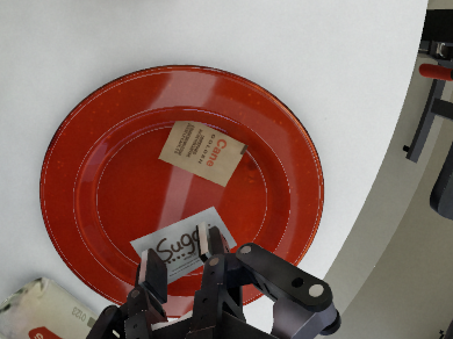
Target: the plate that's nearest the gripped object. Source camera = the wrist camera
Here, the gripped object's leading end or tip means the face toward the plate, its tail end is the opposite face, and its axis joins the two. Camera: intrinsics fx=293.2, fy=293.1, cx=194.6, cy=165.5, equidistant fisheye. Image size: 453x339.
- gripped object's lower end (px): [183, 247]
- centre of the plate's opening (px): [175, 220]
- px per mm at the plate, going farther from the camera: 1.0
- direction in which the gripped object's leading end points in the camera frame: [0.03, -0.23, 0.97]
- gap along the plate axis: 53.4 mm
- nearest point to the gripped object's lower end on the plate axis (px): [175, 260]
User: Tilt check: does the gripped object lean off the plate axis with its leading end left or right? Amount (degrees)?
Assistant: right, 4.7°
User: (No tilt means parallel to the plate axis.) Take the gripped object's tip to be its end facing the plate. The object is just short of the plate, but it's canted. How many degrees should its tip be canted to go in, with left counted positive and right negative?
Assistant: +4.7°
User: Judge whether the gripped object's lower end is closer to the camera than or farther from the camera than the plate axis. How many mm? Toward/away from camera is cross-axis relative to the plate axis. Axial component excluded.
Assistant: closer, 11.7 mm
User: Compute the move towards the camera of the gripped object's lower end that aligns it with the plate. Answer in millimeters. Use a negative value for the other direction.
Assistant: -11.7
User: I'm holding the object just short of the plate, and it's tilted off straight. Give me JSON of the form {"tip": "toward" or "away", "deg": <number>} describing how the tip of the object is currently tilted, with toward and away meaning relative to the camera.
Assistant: {"tip": "away", "deg": 7.9}
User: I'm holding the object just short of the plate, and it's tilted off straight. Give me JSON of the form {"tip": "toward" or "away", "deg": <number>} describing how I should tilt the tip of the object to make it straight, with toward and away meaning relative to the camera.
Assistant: {"tip": "toward", "deg": 7.9}
